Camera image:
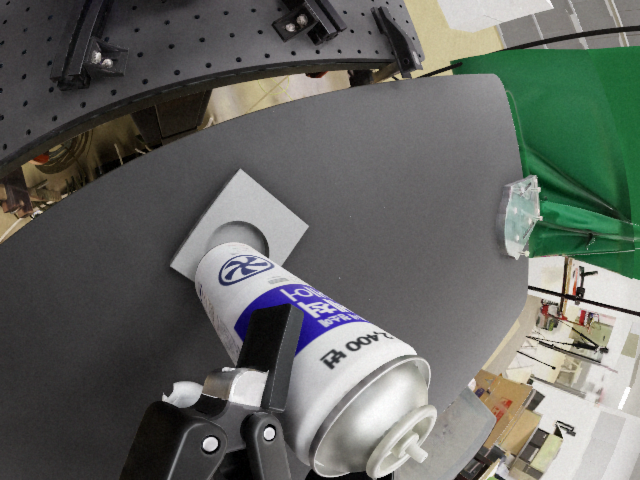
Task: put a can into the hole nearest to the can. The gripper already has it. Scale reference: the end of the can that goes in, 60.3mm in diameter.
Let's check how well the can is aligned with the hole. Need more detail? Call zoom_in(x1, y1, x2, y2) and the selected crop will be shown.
zoom_in(100, 160, 420, 480)
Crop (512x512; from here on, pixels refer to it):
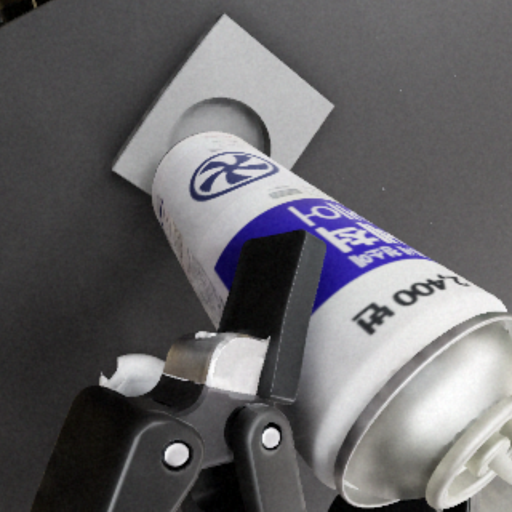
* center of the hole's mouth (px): (220, 152)
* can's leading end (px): (207, 187)
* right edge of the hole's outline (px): (271, 147)
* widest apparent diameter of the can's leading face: 112 px
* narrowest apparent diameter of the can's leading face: 103 px
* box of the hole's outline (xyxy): [166, 97, 270, 204]
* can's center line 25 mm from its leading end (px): (223, 205)
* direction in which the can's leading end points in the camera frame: [-0.56, -0.21, 0.80]
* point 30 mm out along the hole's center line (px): (232, 162)
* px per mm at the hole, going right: 1.7
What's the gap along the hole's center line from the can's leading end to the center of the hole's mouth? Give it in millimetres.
Can't tell exactly from this far: probably 2 to 29 mm. A closer look would settle it.
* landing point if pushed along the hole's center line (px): (199, 176)
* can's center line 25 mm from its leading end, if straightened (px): (217, 201)
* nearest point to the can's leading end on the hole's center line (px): (230, 160)
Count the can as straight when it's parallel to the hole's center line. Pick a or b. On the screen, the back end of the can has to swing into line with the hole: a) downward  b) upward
b
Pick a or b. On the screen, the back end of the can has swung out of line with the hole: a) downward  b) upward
a
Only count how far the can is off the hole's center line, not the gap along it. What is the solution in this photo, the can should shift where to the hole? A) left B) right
B
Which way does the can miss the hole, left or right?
left
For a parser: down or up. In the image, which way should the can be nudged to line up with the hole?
up
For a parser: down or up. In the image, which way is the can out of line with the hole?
down
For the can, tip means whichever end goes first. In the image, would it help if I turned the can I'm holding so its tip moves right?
Yes
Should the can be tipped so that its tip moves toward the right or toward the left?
Its tip should move toward the right.
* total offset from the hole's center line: 18.0 mm
